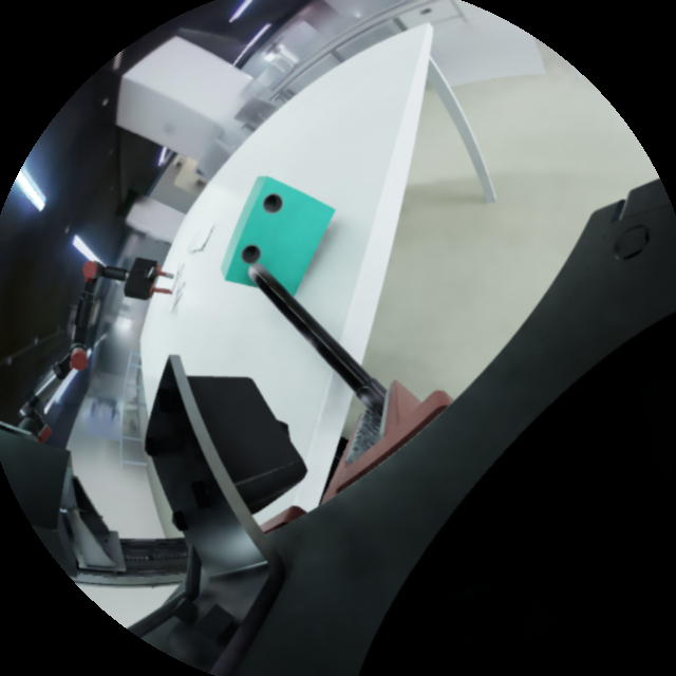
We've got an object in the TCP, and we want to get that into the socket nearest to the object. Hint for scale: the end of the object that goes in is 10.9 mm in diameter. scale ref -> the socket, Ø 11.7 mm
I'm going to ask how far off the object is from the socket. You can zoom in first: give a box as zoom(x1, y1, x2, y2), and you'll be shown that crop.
zoom(200, 210, 310, 320)
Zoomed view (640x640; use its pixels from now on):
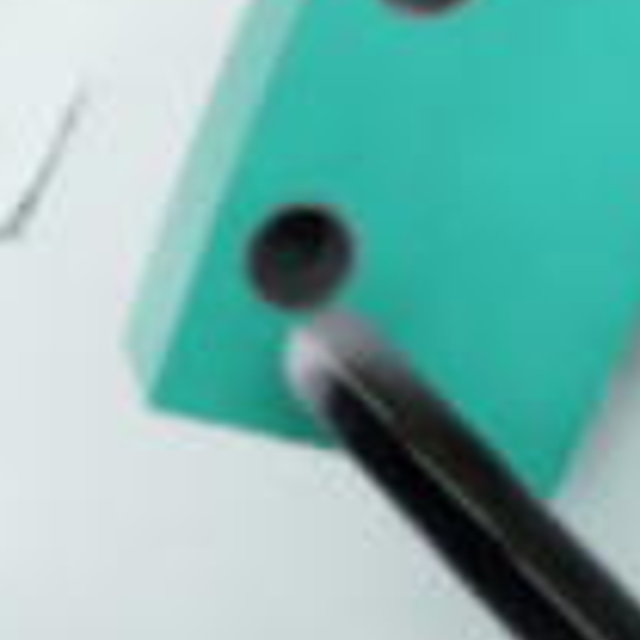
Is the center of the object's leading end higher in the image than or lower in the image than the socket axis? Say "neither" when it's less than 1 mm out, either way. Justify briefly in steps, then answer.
Leading end at (317,342), socket at (300,258)
Gap along the axis ≈ 10.6 mm
Pushed straight in, it lands at (295,312)
Its miss has a component of 51.8 px toward the bottom of the picture
Scale that way ≈ 8.25 px/mm
Offset = 51.8 / 8.25 = 6.3 mm
Answer: Lower
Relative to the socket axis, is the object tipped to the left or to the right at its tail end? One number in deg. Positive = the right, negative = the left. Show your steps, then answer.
Leading end at (317,342)
30 mm back along its center line: (474,512)
If it were straight, that would be at (398,451)
The difference has a component of 73.3 px to the right
At about 10.48 px/mm, that's 73.3 / 10.48 = 7.0 mm
Its tail end leans asin(7.0 / 30) = 13° that way, so its leading end points to the left
Answer: +13
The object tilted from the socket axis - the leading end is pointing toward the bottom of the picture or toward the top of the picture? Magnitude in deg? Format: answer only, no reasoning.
20 deg up
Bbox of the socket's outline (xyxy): [249, 207, 351, 307]
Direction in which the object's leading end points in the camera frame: [-0.67, -0.68, 0.29]
